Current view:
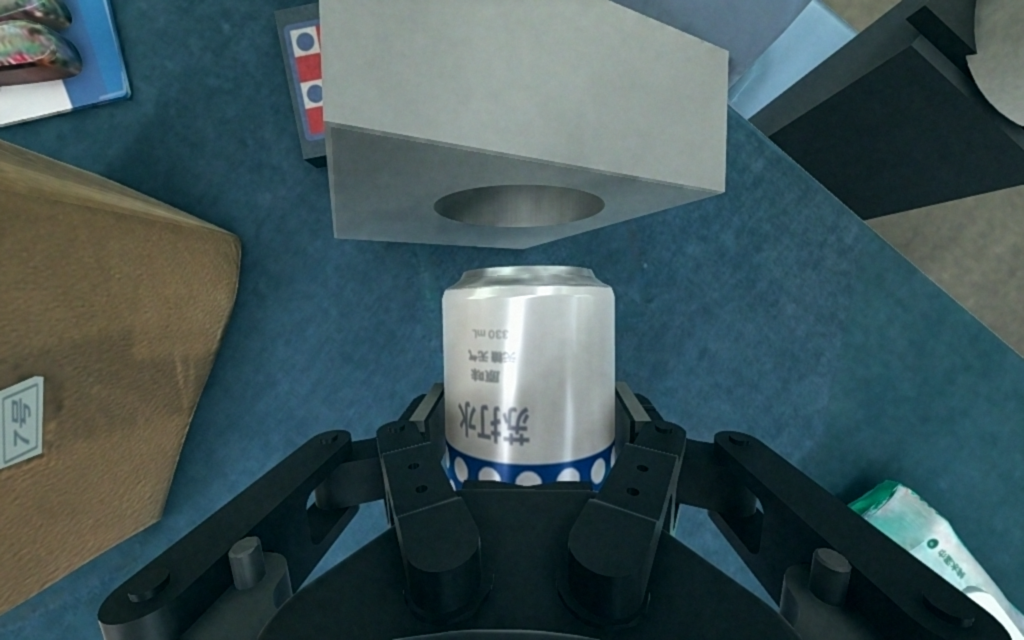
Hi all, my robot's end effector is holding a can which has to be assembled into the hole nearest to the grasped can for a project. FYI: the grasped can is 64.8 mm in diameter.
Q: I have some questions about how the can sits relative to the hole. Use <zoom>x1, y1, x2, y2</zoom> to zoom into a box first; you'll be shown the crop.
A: <zoom>350, 70, 810, 530</zoom>
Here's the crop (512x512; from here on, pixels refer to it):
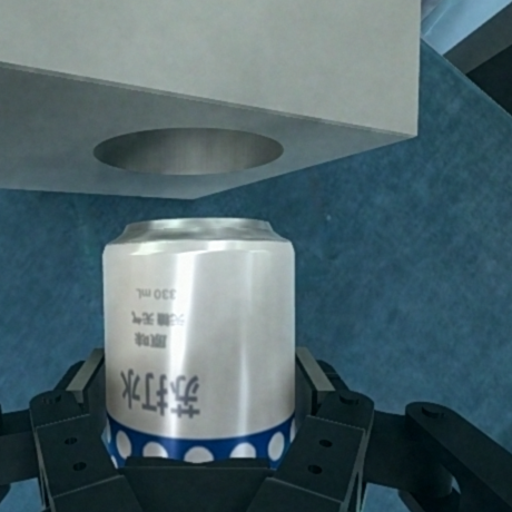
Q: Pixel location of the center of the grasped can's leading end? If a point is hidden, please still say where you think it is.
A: (197, 224)
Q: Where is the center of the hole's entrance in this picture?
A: (187, 156)
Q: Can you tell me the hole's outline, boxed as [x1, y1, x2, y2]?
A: [92, 127, 283, 174]
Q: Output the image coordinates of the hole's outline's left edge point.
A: (95, 157)
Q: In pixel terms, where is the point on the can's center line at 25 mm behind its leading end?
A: (198, 296)
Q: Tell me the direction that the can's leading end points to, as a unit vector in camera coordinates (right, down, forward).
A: [-0.01, -1.00, -0.05]
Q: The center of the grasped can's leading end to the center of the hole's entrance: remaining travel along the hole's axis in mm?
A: 25.3 mm
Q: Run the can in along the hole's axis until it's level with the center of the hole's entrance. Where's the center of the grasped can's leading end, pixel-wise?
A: (196, 150)
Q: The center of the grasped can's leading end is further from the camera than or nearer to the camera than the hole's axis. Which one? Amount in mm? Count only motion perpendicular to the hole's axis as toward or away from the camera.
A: 8.4 mm nearer
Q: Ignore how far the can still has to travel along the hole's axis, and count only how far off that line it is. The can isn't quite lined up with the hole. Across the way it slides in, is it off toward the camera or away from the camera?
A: toward
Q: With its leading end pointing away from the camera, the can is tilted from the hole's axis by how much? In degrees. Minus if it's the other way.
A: +0.6
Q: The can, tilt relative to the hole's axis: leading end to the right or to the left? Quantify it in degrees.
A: 0.5 degrees left
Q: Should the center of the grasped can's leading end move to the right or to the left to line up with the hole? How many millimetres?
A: 3.2 mm left
